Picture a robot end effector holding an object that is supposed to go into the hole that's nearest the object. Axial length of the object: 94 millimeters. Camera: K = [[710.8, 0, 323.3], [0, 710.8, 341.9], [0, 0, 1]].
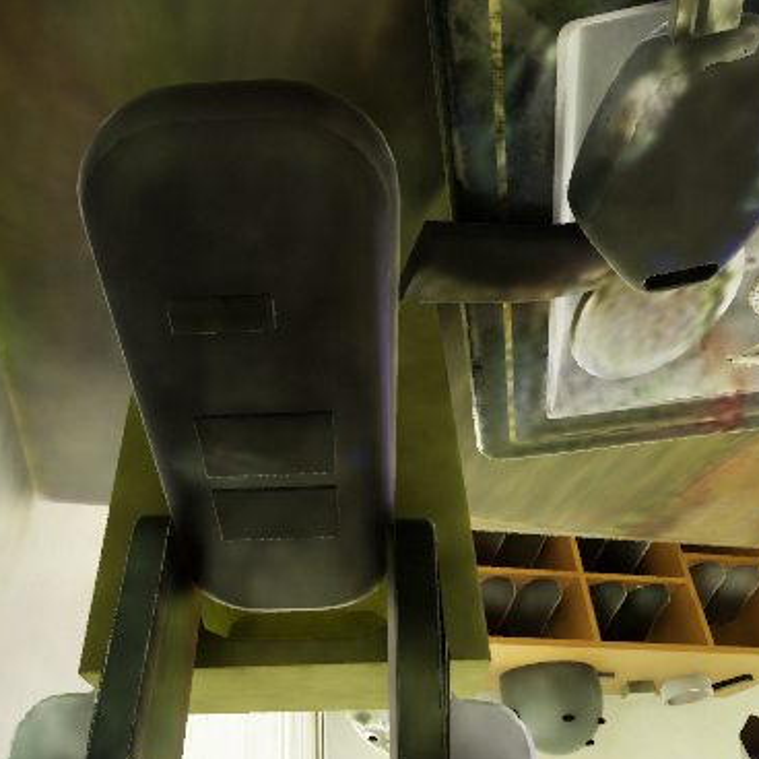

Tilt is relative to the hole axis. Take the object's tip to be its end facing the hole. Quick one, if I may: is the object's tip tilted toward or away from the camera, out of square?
Toward
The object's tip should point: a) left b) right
b
